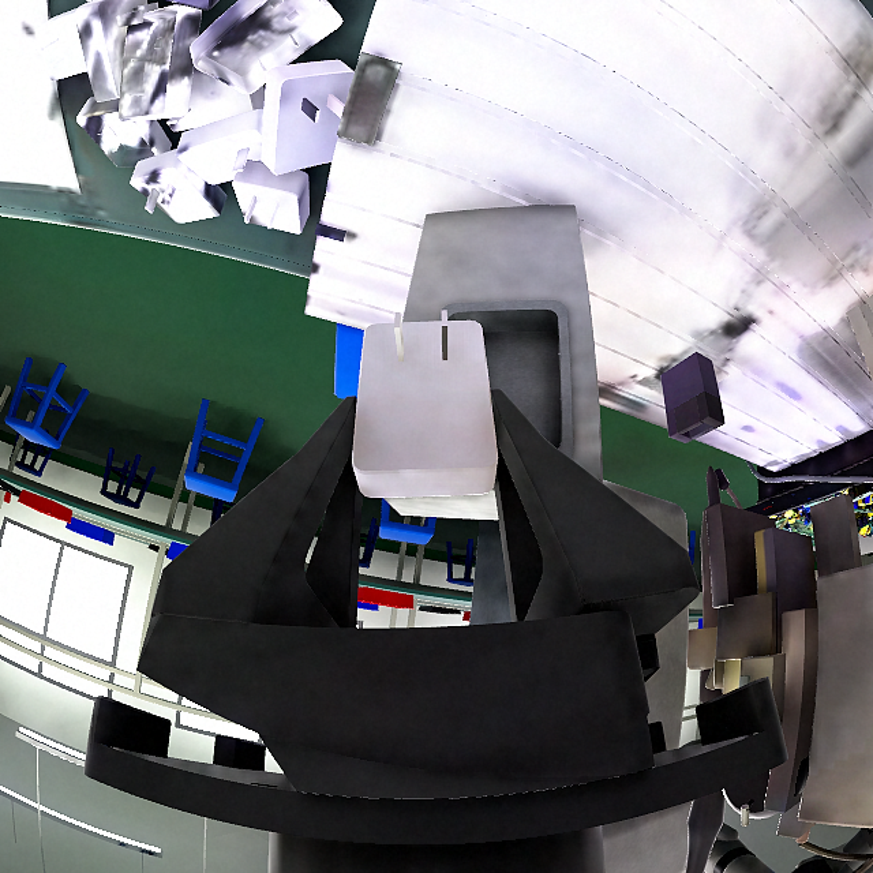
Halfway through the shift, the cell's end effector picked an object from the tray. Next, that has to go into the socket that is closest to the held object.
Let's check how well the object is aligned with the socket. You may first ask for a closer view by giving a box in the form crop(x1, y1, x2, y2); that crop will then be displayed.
crop(160, 170, 690, 700)
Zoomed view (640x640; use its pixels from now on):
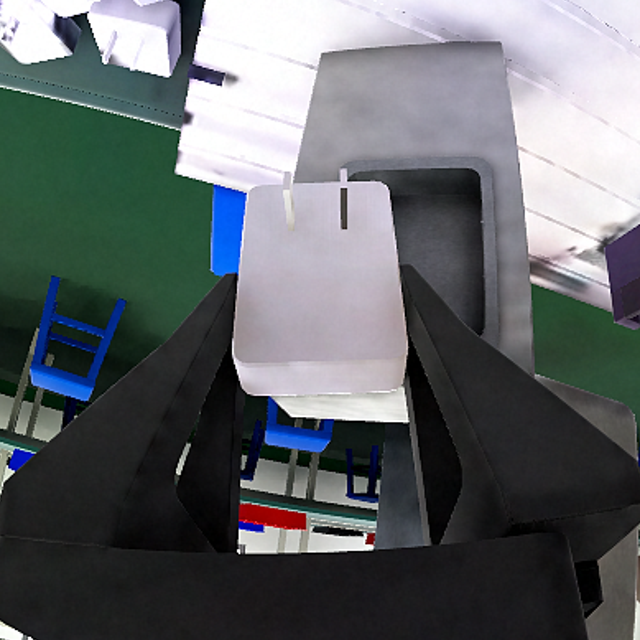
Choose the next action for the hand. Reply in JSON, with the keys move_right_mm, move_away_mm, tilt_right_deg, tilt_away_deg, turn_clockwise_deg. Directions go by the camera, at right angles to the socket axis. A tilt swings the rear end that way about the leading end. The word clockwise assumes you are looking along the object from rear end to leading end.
{"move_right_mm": 26.5, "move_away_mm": 13.7, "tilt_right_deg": -12, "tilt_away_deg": -3, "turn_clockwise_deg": 9}
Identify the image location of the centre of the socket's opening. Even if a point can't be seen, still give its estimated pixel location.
[409, 245]
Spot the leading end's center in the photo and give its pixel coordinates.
[320, 296]
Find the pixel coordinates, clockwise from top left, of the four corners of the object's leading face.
[252, 220], [386, 215], [405, 392], [239, 397]
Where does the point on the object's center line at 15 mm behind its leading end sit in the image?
[318, 259]
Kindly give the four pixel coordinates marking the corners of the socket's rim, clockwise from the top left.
[348, 171], [480, 167], [485, 341], [325, 339]
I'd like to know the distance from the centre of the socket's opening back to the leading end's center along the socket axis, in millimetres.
11
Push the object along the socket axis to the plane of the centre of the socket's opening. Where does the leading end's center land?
[330, 315]
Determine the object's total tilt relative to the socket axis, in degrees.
13
